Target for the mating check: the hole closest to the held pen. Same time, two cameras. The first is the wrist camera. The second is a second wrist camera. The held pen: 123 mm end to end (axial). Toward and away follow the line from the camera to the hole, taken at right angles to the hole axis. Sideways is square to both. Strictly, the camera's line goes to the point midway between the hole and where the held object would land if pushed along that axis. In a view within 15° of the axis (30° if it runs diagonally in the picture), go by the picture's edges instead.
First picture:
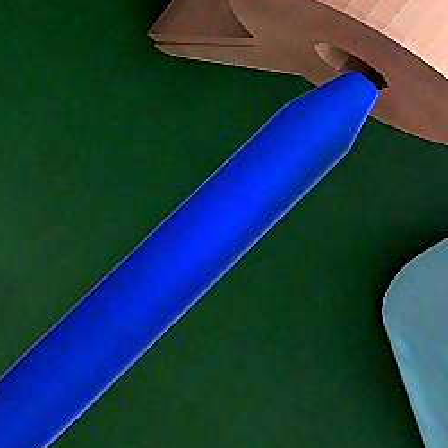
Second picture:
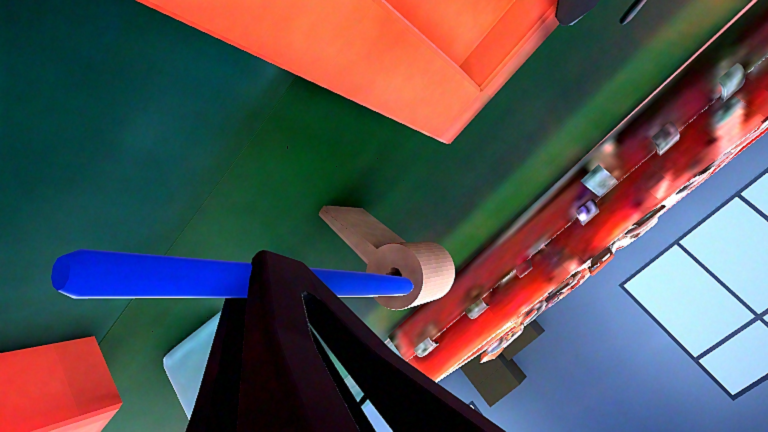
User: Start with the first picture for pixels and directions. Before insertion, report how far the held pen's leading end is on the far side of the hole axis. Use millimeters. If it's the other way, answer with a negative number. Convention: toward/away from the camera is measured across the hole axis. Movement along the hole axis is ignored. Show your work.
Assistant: The first picture: leading end at (363, 82), hole at (350, 66)
The second picture: leading end at (409, 286), hole at (393, 276)
Let g be the gap along the axis, d the offset away from the first picture's camera, and s the offset to the right in the first picture
s ≈ 1.7 mm
In the first picture it looks 0.5 mm out along the axis: 0.97 g + 0.24 d = 0.5
In the second picture it looks -5.6 mm out along the axis: 0.5 g + 0.81 d + 0.29 s = -5.6
Solving: g = 2.8 mm, d = -9.3 mm
So: -9.3
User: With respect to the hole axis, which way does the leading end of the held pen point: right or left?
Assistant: Right
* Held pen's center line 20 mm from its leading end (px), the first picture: (185, 254)
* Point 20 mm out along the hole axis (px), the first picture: (208, 241)
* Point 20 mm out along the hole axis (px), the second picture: (366, 281)
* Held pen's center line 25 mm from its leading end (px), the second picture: (377, 285)
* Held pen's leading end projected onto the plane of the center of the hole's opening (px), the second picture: (413, 285)
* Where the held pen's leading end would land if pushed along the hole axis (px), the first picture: (387, 53)
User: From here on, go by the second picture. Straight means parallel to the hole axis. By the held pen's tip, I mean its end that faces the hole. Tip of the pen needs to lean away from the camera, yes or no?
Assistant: No
